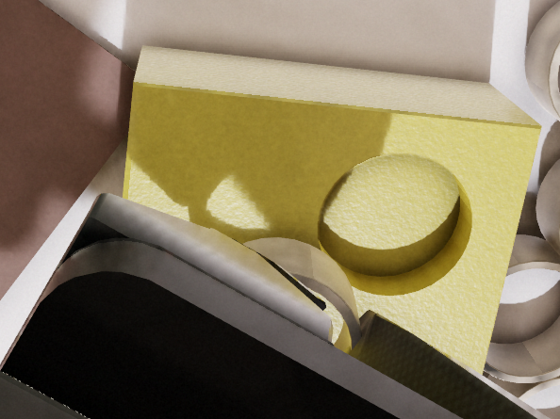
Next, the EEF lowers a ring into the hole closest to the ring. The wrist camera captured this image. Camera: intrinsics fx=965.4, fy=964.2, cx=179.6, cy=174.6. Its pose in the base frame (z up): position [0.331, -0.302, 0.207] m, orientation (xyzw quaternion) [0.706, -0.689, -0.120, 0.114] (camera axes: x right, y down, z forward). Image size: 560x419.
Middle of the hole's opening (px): (394, 226)
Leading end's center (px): (275, 311)
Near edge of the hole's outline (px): (373, 157)
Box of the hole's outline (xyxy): [317, 152, 472, 295]
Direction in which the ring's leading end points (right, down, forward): [0.08, -0.31, 0.95]
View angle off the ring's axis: 26°
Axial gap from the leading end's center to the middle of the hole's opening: 14 mm
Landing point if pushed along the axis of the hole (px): (268, 274)
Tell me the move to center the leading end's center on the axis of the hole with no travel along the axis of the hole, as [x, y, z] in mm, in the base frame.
[9.7, -20.9, 0.0]
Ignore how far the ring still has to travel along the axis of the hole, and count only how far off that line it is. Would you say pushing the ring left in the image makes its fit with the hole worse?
Yes
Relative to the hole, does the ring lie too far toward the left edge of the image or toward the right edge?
It lies too far toward the left edge.
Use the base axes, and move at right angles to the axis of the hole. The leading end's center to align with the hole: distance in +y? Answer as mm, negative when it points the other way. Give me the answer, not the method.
-21
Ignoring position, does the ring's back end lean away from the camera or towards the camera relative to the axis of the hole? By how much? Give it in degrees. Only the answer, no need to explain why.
Towards, 2°
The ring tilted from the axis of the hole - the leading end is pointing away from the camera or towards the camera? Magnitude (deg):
Away, 2°
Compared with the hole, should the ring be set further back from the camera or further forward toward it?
Further forward
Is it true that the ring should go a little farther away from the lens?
No
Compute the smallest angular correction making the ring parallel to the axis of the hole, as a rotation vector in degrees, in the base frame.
[4, -1, 0]
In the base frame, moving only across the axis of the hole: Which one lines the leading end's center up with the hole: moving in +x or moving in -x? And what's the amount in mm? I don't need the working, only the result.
+x, 10 mm
